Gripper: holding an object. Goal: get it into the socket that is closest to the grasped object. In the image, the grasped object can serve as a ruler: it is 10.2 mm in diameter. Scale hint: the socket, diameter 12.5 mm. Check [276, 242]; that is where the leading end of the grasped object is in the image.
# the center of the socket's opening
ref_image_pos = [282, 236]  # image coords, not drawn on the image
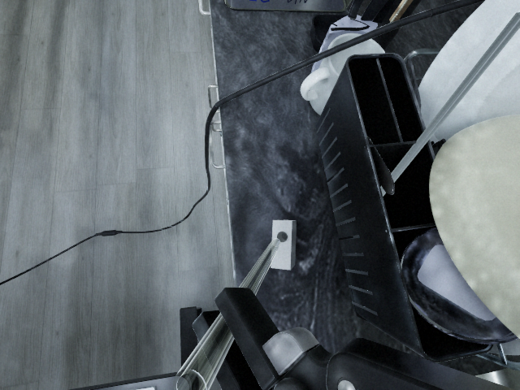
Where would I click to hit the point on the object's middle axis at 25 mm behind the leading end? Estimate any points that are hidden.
[273, 247]
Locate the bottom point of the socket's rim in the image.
[282, 242]
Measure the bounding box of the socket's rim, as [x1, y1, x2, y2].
[276, 231, 287, 242]
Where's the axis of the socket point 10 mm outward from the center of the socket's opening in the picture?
[280, 237]
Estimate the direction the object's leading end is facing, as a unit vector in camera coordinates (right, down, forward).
[0.18, 0.00, 0.98]
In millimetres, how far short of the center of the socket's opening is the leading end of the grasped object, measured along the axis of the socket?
Can't tell exactly when looking along the axis: roughly 0 to 14 mm. A look from the side would settle it.
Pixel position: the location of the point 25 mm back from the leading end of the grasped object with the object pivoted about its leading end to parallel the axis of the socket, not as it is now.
[270, 244]
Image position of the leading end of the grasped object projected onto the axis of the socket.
[280, 237]
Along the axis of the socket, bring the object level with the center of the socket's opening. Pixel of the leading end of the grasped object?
[278, 241]
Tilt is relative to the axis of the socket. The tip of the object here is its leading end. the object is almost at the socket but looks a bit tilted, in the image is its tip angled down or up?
its tip is angled up.
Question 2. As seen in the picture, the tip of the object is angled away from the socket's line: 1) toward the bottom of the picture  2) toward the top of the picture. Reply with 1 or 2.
2
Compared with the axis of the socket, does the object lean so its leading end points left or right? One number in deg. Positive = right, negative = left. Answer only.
-6
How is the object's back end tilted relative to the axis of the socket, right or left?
right
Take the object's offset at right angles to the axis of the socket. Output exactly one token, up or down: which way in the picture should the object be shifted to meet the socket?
up
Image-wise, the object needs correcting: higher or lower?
Higher
